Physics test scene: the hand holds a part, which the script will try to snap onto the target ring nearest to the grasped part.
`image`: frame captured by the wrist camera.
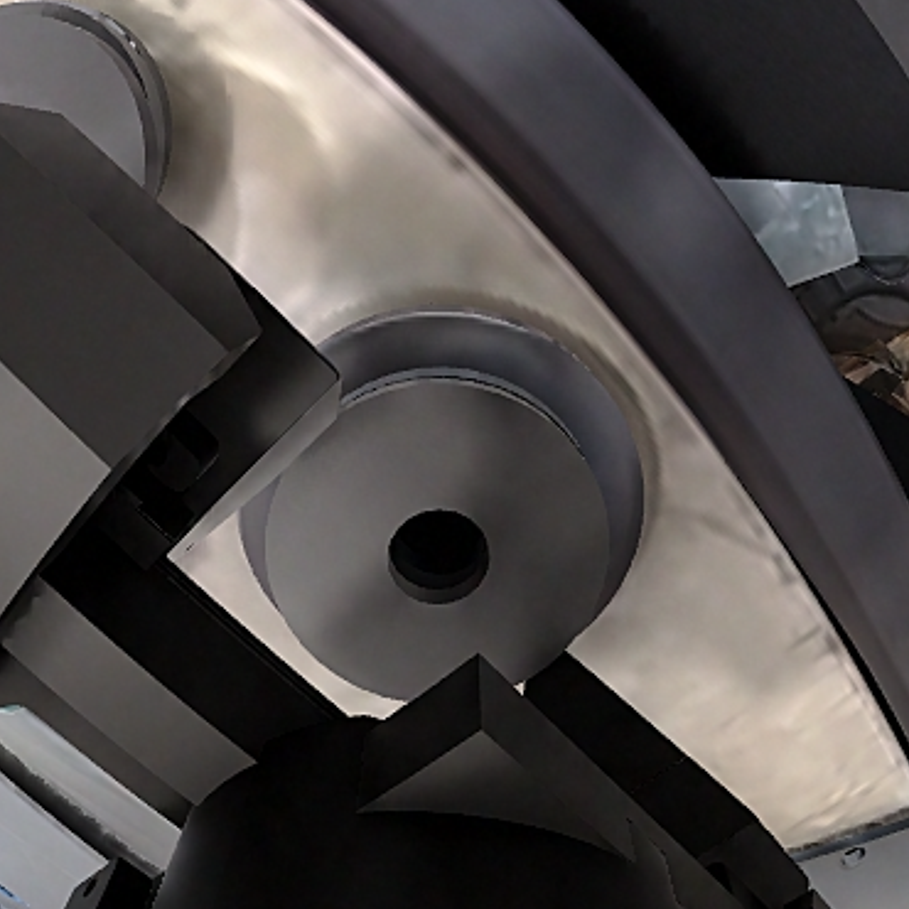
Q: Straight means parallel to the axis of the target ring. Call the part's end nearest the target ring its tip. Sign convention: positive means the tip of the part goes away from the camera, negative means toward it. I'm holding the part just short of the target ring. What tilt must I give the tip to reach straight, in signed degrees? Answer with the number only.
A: -6
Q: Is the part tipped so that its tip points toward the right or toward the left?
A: Its tip points toward the left.
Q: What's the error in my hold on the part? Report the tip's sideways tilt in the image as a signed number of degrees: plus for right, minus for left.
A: -2°
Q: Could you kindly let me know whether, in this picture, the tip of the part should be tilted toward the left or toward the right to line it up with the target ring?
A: The tip should be tilted toward the right.
